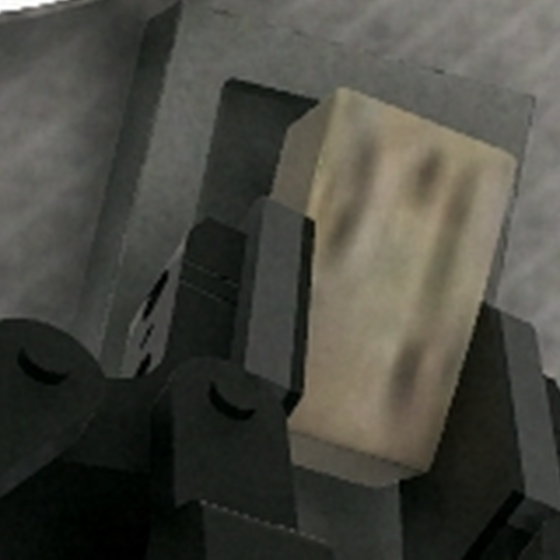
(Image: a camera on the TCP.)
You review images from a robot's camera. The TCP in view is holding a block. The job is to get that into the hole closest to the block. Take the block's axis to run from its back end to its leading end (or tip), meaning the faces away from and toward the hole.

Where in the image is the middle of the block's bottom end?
(337, 305)

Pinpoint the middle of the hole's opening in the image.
(283, 255)

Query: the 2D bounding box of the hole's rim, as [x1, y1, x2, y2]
[150, 75, 407, 433]

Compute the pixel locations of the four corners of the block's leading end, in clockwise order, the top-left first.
(288, 122), (460, 189), (389, 496), (199, 436)

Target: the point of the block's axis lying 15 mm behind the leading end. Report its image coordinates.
(384, 281)

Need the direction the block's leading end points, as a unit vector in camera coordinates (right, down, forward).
[-0.45, 0.31, 0.84]

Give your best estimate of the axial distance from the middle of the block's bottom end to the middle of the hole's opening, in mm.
12.5 mm

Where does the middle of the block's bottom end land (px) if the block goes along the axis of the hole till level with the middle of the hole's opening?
(310, 302)

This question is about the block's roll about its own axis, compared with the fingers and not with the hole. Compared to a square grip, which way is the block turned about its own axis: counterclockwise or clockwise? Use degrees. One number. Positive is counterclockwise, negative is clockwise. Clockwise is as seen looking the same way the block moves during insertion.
6

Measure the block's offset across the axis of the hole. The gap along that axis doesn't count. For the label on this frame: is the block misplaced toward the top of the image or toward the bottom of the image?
Bottom

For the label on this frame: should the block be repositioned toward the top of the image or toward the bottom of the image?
Top

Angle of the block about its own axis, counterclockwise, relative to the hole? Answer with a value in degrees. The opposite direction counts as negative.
-7

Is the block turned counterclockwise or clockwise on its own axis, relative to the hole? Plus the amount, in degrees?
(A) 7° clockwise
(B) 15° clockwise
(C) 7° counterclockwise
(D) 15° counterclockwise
A

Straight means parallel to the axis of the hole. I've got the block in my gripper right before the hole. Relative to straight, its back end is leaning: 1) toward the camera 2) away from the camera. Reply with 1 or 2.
2

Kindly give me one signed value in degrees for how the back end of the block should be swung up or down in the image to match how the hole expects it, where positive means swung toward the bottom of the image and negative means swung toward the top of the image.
+13°

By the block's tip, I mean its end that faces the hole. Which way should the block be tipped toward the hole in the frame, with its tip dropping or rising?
rising

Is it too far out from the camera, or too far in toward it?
Too far out from the camera, 4.2 mm.

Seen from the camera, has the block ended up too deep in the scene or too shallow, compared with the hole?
Too deep
